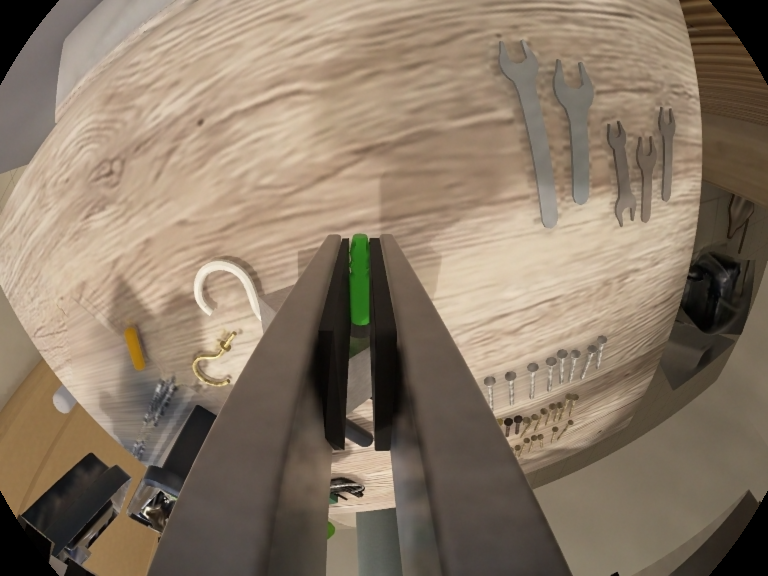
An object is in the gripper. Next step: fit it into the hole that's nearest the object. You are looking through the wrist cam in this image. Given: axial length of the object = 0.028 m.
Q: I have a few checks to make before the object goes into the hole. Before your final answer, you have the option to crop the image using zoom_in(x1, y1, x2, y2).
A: zoom_in(290, 230, 440, 380)
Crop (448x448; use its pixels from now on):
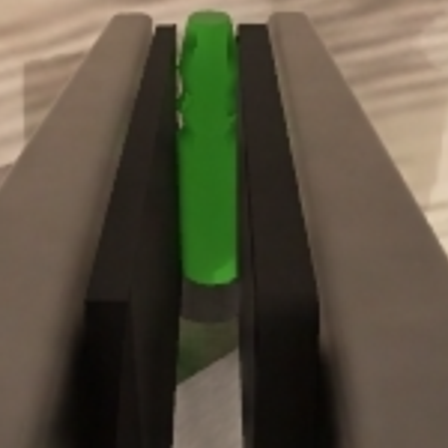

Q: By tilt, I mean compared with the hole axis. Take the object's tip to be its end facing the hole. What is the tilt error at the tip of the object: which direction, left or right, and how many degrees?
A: Right, 4°

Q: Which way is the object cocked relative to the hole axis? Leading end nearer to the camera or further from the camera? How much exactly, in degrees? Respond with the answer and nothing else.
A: Further, 1 degree

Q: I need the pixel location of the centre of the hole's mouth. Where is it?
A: (207, 297)

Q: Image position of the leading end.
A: (212, 266)

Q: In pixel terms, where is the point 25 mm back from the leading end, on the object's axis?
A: (209, 47)

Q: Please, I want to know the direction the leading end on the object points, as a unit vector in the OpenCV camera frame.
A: [-0.03, 0.87, 0.50]

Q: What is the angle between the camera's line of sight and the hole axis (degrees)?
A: 53 degrees

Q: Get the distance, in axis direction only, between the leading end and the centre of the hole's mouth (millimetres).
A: 4.2 mm

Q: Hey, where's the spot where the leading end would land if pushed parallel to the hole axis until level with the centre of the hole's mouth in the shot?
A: (210, 297)

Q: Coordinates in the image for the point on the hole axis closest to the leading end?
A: (209, 266)
